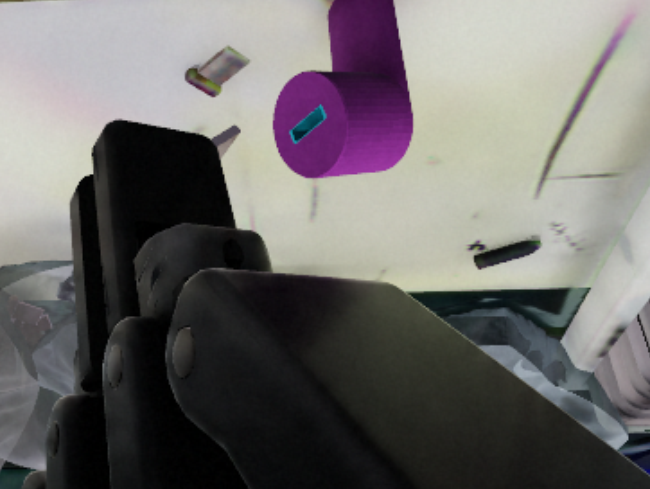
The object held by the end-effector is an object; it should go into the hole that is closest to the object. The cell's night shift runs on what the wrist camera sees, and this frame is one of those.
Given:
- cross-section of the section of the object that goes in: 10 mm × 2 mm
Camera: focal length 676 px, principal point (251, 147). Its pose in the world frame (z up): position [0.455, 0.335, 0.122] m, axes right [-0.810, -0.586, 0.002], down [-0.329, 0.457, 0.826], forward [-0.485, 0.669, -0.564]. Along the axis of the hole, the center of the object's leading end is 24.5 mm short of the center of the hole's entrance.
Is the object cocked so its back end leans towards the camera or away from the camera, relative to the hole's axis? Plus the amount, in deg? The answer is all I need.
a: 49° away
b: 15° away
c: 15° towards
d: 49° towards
c
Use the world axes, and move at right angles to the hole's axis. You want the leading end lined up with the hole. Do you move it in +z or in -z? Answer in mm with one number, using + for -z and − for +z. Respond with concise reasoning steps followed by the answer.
Move down in the image ≈ -3.2 mm, along [-0.37, 0.44, 0.81]
Move away from the camera ≈ 1.4 mm, along [0.13, 0.89, -0.43]
z: -3.2 × 0.81 + 1.4 × -0.43 = -3.2 mm
So: 3.2
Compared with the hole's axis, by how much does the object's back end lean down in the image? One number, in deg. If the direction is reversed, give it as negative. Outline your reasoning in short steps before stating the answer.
Leading end at (227, 142)
10 mm back along its center line: (198, 161)
If it were straight, that would be at (187, 145)
The difference has a component of 16.5 px down in the image
At about 5.04 px/mm, that's 16.5 / 5.04 = 3.3 mm
Its back end leans asin(3.3 / 10) = 19° that way, so its leading end points up in the image
So: 19
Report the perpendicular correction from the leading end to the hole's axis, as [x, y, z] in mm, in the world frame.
[1.4, -0.2, -3.2]
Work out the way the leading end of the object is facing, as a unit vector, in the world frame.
[-0.69, 0.02, -0.73]
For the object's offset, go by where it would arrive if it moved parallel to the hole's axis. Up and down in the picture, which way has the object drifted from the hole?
Down
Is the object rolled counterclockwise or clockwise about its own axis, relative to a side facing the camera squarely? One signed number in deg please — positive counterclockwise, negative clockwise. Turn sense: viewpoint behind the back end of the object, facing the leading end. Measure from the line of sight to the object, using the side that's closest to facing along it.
17
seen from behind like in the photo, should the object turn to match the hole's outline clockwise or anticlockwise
clockwise
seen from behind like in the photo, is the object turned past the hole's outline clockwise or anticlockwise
anticlockwise
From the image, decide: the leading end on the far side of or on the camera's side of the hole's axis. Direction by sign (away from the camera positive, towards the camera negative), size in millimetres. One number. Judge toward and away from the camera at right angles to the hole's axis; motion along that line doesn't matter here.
-1.4
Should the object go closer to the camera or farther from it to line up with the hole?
Farther
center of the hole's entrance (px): (307, 124)
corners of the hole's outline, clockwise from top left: (291, 130), (319, 106), (324, 118), (296, 142)
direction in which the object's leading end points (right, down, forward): [0.55, -0.36, 0.75]
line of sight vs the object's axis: 43°
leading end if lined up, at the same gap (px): (222, 127)
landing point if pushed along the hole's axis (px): (312, 138)
